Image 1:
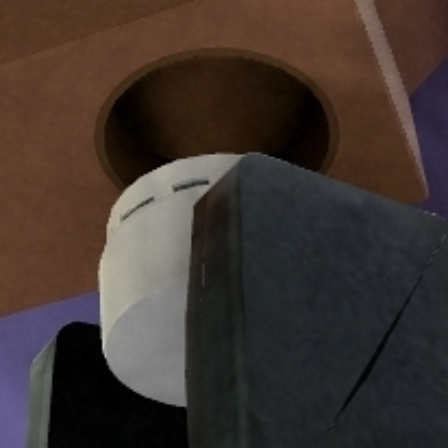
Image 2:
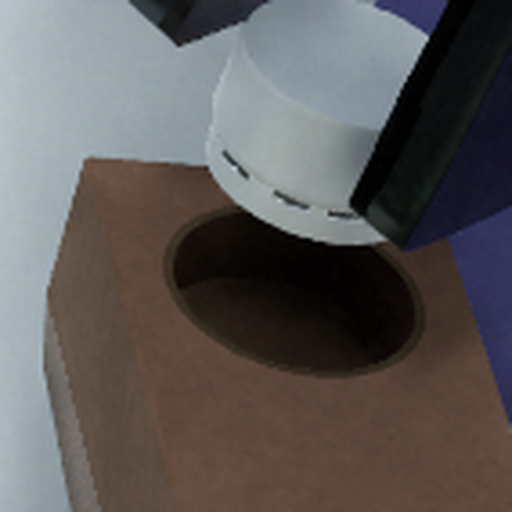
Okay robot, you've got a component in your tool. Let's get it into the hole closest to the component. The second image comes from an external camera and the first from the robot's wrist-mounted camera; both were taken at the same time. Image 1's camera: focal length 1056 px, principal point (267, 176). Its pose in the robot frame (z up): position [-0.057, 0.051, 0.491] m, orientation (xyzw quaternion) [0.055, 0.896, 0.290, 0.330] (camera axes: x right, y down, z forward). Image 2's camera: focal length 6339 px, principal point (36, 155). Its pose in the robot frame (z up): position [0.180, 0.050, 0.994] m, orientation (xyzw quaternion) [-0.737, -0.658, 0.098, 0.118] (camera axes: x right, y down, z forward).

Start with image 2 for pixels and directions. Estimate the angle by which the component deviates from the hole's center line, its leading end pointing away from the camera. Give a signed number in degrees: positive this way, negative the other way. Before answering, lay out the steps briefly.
If it were straight, the component would be seen about 55° from end-on
It's seen about 57° from end-on
Its rear end leans 57 - 55 = 2° further from the camera, so its leading end points nearer to the camera
=> -2
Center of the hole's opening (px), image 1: (217, 142)
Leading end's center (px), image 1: (217, 227)
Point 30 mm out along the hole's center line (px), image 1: (224, 390)
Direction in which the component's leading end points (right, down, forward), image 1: [-0.09, -0.74, 0.66]
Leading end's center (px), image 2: (311, 177)
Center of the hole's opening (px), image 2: (294, 289)
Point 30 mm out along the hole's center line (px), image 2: (374, 36)
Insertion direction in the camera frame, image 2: [-0.22, 0.78, 0.58]
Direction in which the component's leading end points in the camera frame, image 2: [-0.26, 0.79, 0.55]
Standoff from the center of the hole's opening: 13.1 mm
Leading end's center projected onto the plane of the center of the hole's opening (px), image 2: (277, 286)
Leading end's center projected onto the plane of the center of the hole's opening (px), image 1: (215, 131)
